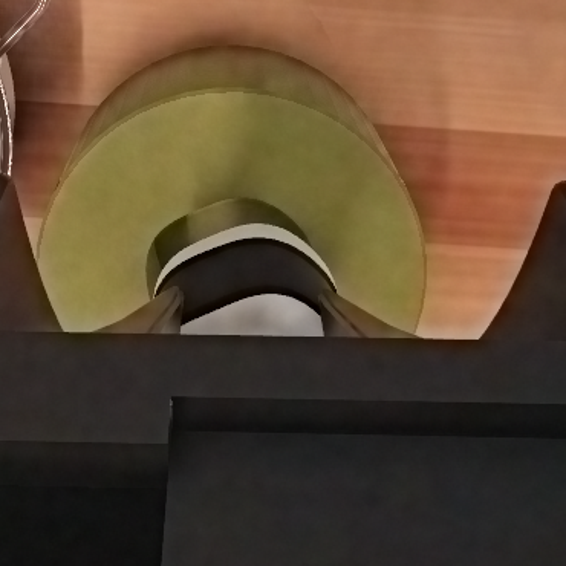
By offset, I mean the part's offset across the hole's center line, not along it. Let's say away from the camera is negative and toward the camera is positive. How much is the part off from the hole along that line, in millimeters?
+2.7 mm
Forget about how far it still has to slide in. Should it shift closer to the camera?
No
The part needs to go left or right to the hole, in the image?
Left
